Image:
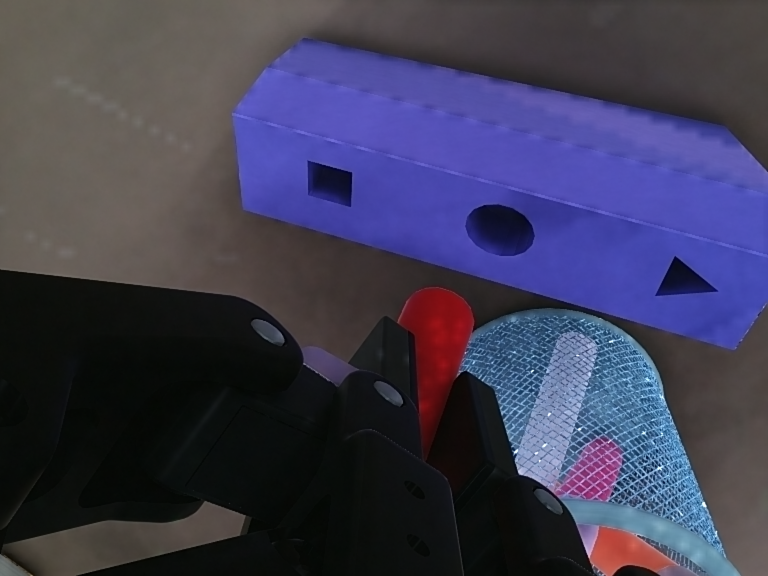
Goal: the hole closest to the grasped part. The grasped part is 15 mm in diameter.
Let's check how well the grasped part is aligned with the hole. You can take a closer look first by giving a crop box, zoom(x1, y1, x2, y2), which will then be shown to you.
zoom(280, 150, 610, 480)
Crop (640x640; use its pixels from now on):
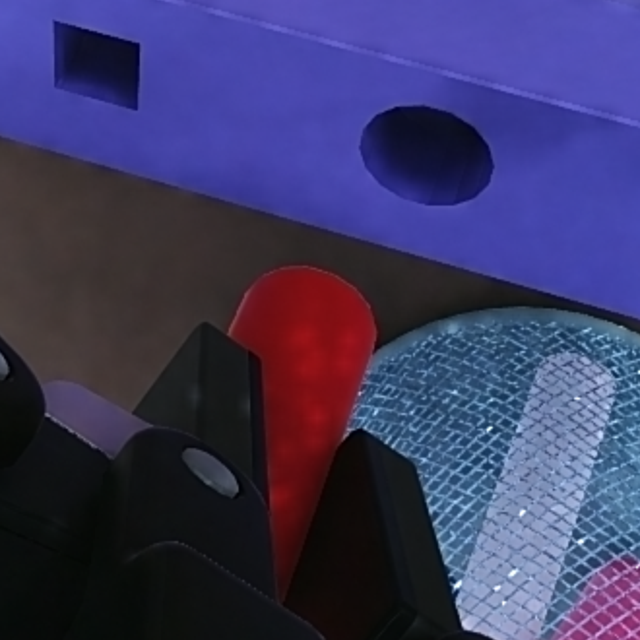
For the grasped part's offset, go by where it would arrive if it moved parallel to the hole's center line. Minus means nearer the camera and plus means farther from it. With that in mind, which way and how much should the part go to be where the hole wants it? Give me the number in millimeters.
+1 mm
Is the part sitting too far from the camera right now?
No
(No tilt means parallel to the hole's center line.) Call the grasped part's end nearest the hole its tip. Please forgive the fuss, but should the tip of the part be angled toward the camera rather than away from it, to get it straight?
Yes
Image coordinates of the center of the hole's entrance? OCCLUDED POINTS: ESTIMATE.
(425, 157)
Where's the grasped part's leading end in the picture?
(312, 313)
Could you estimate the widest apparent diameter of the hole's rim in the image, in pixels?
137
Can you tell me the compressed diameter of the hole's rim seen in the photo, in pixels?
95
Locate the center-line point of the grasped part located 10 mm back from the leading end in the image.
(287, 375)
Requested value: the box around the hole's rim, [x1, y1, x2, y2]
[360, 105, 492, 205]
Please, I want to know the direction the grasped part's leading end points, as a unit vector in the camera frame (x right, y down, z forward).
[0.31, -0.63, 0.71]
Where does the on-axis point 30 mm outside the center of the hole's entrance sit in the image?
(363, 340)
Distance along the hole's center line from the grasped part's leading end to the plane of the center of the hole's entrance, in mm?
30 mm
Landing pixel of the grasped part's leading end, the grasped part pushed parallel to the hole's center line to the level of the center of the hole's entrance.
(379, 132)
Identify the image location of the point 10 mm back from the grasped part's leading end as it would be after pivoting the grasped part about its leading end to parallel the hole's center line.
(286, 382)
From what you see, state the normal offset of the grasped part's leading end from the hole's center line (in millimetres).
6
